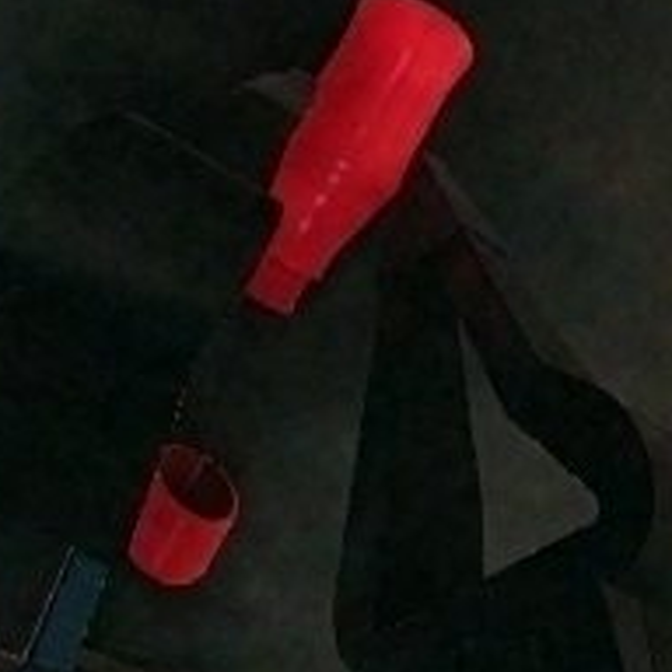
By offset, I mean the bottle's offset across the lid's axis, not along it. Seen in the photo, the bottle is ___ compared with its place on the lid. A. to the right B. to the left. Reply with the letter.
B
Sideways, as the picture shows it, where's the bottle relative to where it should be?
Too far left
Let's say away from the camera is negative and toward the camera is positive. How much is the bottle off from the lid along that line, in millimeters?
+3.7 mm
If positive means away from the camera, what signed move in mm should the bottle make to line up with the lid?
+3.7 mm
